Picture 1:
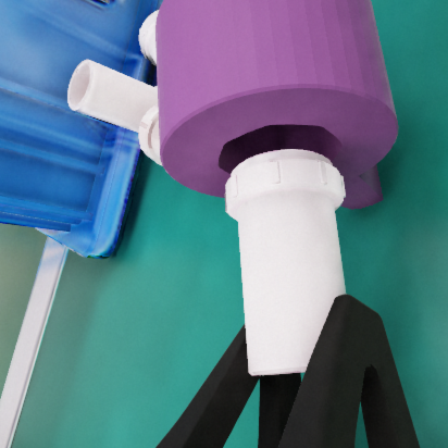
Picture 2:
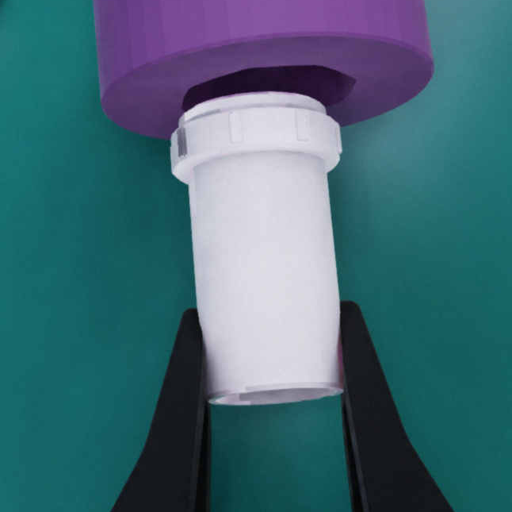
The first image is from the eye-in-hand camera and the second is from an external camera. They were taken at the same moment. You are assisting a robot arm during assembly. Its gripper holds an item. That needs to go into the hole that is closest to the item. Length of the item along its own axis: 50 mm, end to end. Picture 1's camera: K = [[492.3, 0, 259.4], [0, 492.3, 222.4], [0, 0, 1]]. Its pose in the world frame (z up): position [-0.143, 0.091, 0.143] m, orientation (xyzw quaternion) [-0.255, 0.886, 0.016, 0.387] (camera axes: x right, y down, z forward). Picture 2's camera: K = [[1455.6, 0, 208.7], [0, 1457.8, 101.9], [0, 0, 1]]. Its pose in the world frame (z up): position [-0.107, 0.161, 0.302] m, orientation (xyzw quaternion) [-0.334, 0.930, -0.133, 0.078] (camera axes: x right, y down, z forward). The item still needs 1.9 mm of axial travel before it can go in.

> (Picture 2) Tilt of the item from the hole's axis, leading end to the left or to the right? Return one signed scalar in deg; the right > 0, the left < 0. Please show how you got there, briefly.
Leading end at (251, 113)
50 mm back along its center line: (276, 394)
If it were straight, that would be at (282, 393)
The difference has a component of 6.8 px to the left
At about 5.88 px/mm, that's 6.8 / 5.88 = 1.2 mm
Its back end leans asin(1.2 / 50) = 1° that way, so its leading end points to the right
=> 1

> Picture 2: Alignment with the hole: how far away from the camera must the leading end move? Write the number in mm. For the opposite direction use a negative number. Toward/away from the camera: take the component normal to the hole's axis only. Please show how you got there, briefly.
Picture 2: leading end at (251, 113), hole at (268, 94)
Picture 1: leading end at (281, 171), hole at (279, 156)
Let g be the gap along the axis, d the offset away from picture 2's camera, and s the offset to the right in picture 2
s ≈ -3.2 mm
In picture 2 it looks 3.0 mm out along the axis: 0.95 g + 0.3 d = 3.0
In picture 1 it looks 0.0 mm across the axis (right is positive): 0.64 d + 0.77 s = 0.0
Solving: g = 1.9 mm, d = 3.9 mm
=> -3.9
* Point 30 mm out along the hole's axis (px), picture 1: (293, 271)
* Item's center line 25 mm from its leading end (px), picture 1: (291, 264)
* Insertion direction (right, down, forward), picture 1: [-0.10, -0.94, 0.33]
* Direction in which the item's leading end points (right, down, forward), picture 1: [-0.08, -0.95, 0.31]
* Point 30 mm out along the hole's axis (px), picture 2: (286, 260)
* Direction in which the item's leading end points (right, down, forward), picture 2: [-0.07, -0.95, 0.31]
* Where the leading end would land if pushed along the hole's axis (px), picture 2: (250, 103)
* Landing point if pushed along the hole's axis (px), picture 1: (280, 164)
